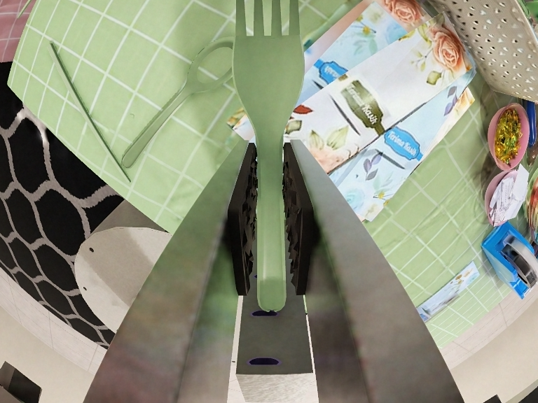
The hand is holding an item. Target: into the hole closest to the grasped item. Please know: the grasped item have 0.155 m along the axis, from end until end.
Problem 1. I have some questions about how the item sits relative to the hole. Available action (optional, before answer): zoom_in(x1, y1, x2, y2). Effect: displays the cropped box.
zoom_in(190, 220, 350, 380)
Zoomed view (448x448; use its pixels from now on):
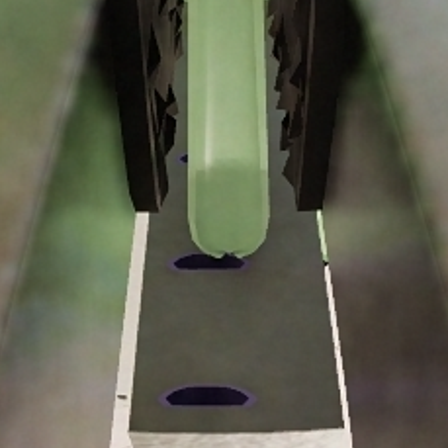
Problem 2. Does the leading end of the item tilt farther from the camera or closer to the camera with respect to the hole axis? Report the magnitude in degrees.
1° farther
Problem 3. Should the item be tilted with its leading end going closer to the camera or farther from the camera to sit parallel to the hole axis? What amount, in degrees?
1° closer
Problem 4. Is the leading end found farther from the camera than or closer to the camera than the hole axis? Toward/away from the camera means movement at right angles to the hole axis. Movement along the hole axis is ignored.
closer
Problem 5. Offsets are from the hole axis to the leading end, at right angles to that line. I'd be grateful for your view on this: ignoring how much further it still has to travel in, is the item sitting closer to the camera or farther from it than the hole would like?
closer
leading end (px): (228, 253)
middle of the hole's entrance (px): (208, 261)
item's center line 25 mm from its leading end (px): (228, 171)
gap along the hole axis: 16.2 mm
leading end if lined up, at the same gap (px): (206, 217)
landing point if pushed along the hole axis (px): (229, 296)
